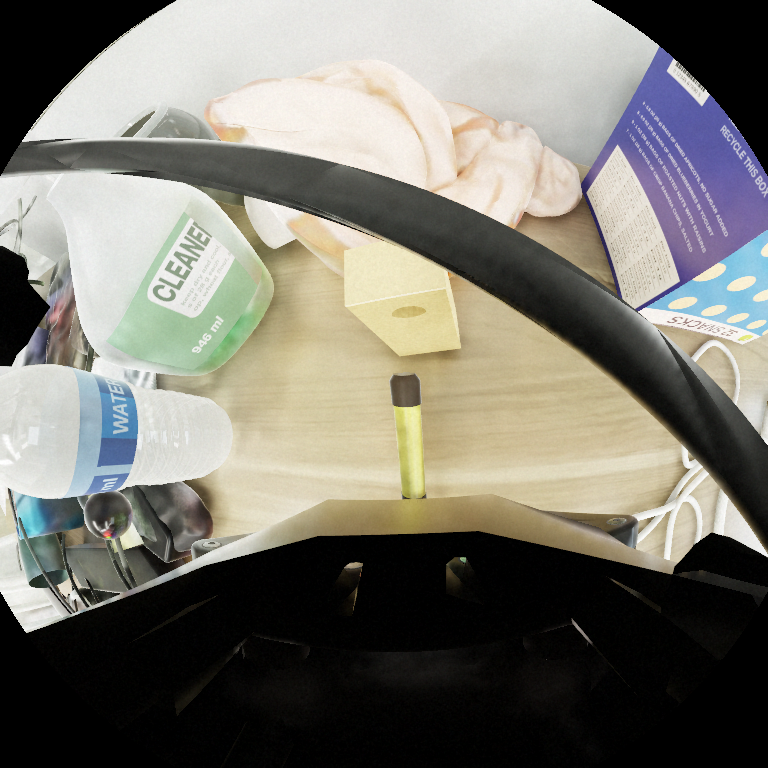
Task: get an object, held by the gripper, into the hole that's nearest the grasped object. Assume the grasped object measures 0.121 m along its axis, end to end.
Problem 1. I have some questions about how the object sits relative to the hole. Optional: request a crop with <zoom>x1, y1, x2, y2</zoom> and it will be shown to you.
<zoom>270, 270, 540, 540</zoom>
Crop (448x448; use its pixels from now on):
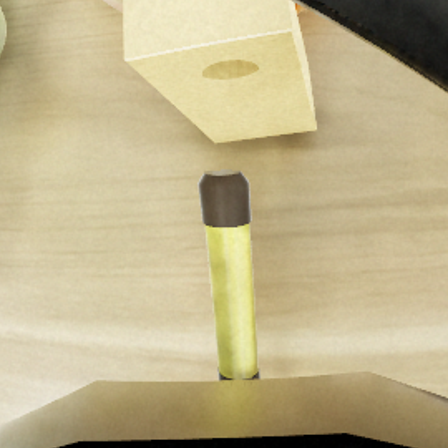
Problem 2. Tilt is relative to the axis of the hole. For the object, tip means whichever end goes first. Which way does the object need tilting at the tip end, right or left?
Left
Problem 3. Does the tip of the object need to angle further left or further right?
Further left
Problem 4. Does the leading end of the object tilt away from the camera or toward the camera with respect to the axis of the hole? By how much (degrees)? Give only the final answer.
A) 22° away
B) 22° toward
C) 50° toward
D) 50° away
B
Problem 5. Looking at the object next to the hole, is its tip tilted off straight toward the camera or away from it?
Its tip is tilted off toward the camera.
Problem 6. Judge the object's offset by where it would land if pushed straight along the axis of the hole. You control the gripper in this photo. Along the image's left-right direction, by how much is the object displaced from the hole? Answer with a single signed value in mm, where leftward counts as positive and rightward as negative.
+4 mm
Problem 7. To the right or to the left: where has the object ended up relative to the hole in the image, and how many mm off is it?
To the left, 4 mm
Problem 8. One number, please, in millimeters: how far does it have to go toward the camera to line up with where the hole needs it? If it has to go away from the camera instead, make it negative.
+3 mm
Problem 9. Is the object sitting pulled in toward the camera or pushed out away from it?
Pushed out away from the camera, 3 mm.
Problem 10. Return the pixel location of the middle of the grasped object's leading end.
(221, 172)
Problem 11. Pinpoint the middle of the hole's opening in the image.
(229, 70)
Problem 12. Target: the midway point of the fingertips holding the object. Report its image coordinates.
(241, 415)
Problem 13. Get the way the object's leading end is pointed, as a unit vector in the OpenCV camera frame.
[-0.05, -0.98, -0.21]
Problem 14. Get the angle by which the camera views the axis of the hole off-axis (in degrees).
67
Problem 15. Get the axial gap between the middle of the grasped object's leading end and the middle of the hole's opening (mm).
28
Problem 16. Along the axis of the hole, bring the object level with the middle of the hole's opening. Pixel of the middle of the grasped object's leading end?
(214, 75)
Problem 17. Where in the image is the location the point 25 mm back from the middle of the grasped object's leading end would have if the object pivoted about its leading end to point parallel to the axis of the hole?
(228, 268)
